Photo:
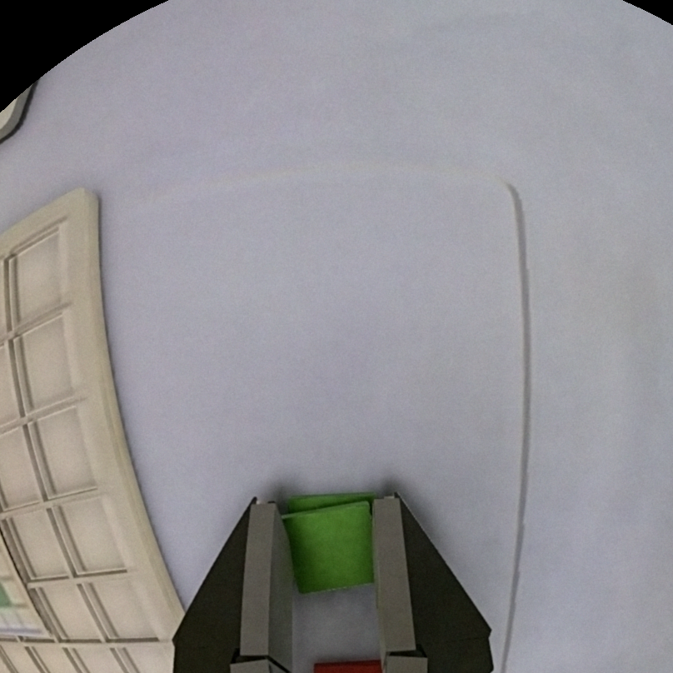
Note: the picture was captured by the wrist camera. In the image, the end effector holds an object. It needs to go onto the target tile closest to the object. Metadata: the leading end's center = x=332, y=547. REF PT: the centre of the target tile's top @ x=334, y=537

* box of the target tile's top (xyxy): [286, 494, 378, 577]
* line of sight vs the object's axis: 29°
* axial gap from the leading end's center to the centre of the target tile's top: 2.6 mm
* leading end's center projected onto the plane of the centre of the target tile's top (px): x=332, y=543
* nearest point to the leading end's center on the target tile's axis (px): x=334, y=541
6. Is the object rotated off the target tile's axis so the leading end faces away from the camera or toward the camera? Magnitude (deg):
toward, 2°
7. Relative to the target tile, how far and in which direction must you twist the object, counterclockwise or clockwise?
Twist it 8° clockwise.
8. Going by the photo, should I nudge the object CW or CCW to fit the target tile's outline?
Nudge it 8° CW.
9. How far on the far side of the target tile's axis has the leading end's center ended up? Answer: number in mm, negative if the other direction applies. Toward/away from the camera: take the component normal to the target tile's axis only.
2.0
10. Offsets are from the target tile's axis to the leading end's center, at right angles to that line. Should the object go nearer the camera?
Yes
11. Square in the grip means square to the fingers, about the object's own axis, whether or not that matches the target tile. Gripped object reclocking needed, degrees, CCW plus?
-8°
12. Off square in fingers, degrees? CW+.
-8°
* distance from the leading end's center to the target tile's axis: 2.1 mm
